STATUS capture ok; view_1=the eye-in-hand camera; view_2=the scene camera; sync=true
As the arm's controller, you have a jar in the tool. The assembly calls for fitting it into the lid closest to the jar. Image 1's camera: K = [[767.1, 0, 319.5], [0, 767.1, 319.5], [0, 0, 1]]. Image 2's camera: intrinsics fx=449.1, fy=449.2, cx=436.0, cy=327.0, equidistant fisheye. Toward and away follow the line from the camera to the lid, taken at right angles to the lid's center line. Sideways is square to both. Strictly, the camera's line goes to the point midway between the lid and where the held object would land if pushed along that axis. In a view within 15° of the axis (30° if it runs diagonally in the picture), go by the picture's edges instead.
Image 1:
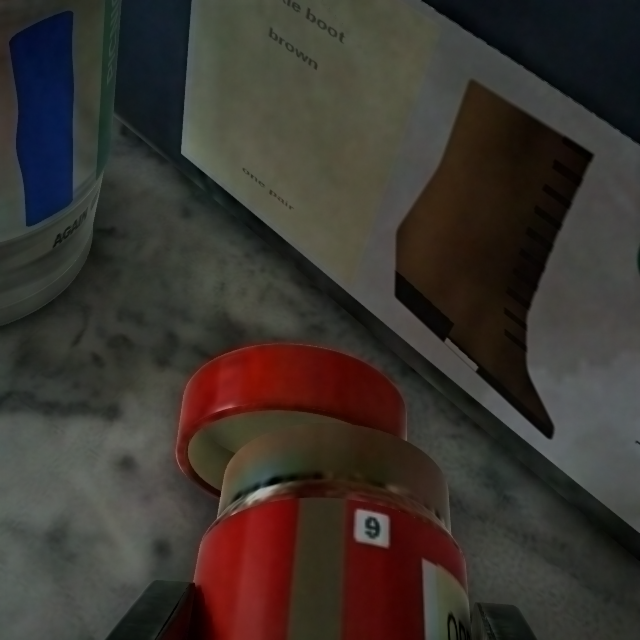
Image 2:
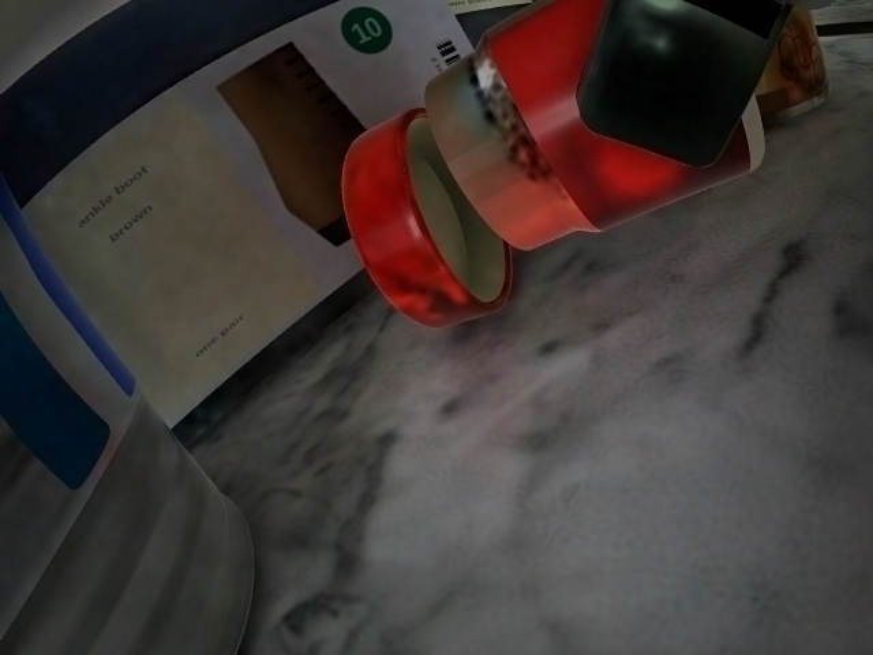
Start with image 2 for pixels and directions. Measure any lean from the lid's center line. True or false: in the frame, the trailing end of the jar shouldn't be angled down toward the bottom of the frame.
False

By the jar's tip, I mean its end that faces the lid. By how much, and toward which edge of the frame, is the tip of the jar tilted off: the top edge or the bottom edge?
6° toward the bottom edge

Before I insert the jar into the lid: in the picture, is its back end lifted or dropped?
Lifted

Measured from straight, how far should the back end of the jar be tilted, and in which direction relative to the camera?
4°, away from the camera

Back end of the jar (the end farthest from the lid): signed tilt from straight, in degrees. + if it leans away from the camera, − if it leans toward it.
-4°

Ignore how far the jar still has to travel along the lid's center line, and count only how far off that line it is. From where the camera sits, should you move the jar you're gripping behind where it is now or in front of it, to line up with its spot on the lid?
In front

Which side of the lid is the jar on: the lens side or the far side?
the far side

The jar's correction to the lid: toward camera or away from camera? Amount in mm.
Toward camera, 6.2 mm.

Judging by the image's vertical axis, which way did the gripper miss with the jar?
Up

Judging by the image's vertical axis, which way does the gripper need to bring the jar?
Down
